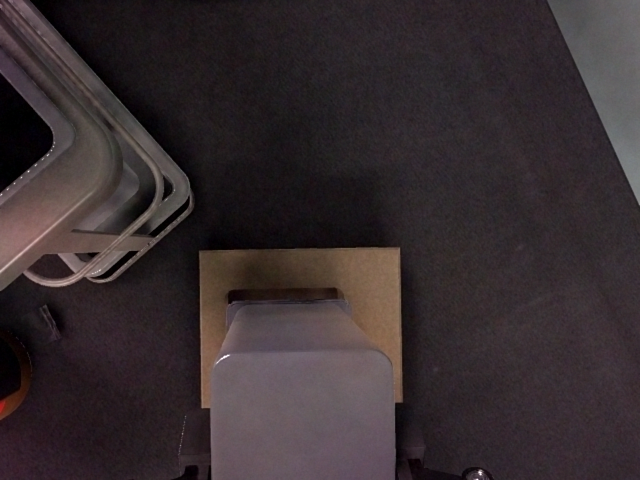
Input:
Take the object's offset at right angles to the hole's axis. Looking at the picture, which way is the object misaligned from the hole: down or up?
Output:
Down
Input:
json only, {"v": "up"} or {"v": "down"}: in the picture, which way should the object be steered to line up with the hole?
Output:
{"v": "up"}
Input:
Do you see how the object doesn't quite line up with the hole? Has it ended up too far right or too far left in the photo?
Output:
It's ended up too far right.
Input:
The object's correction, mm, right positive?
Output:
-1.2 mm
